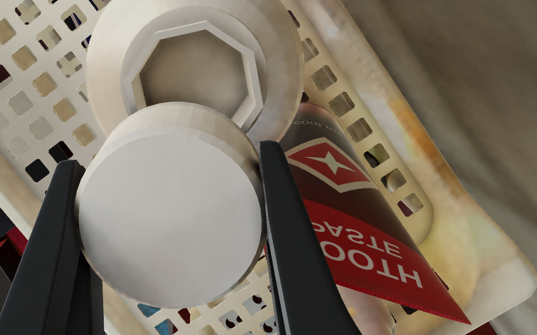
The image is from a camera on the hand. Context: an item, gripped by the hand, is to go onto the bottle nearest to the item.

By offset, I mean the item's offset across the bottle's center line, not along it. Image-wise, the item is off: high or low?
Low
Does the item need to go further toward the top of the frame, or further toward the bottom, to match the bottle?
Further toward the top
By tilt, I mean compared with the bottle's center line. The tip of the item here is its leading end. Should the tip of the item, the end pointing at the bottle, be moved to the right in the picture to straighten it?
No
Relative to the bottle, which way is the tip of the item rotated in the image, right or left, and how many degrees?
Right, 2 degrees
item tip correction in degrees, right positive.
-2
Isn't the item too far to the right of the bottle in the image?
No
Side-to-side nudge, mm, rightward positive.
3 mm
